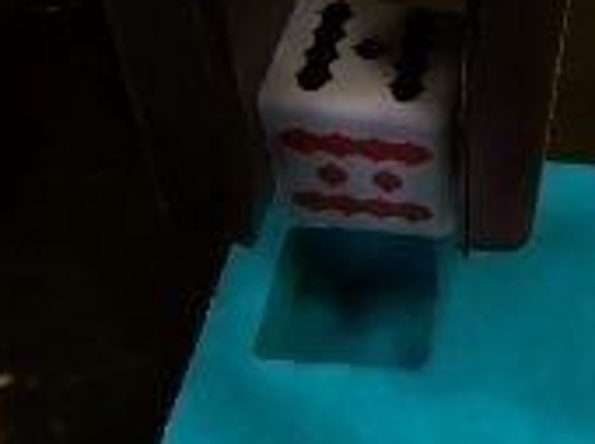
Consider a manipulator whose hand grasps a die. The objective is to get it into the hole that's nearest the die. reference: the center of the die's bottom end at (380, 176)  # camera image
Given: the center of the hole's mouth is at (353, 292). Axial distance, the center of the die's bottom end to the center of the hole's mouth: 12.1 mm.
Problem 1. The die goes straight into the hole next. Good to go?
No. Shift the die 4 mm left and 6 mm to the near side. Then push it straight in.
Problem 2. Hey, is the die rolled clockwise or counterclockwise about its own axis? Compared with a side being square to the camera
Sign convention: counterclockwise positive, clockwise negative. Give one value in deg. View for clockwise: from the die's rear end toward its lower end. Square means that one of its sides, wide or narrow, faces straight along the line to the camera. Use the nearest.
-13
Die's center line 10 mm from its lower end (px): (375, 101)
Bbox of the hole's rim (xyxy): [247, 224, 444, 370]
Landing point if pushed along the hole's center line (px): (386, 249)
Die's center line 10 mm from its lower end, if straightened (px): (374, 100)
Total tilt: 1°
